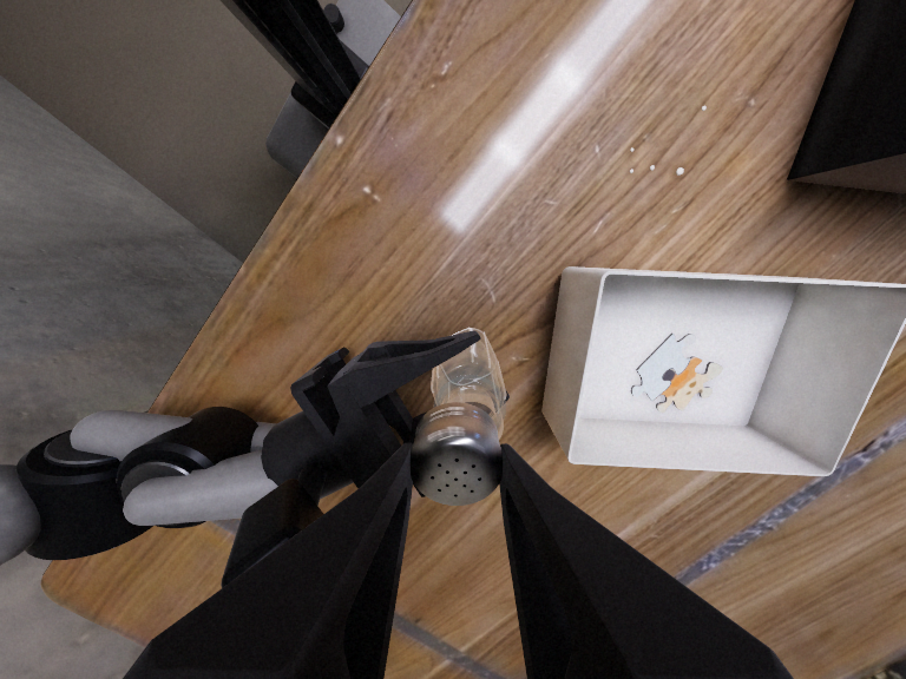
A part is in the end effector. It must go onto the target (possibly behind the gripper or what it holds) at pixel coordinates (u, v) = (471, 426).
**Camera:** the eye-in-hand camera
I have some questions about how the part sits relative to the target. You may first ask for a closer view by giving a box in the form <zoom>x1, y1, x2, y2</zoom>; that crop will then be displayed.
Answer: <zoom>400, 330, 550, 480</zoom>
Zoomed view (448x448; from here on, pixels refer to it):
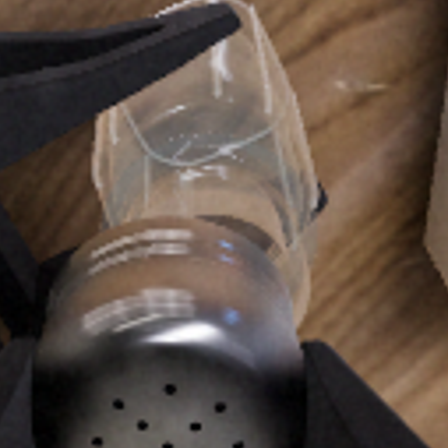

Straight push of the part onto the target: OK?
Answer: Not yet. Swing the part's back end 6 degrees to the near side, pivoting on its leading end. Shift the part 6.4 mm right and 5.1 mm to the far side. Then push it straight on.

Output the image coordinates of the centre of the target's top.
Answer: (213, 287)

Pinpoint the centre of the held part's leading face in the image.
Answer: (169, 319)

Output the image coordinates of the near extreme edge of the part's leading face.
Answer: (165, 215)

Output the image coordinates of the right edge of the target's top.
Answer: (311, 285)

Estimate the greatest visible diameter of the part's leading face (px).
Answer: 245

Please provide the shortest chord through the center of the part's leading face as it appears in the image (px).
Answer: 197

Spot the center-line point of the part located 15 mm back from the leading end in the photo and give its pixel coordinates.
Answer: (169, 404)

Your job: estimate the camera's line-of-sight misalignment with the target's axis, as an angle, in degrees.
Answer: 33

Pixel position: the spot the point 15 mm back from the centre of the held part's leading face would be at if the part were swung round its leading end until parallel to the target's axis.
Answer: (168, 394)

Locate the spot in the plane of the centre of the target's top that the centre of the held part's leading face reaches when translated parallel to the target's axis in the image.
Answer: (170, 259)

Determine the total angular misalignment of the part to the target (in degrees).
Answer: 6
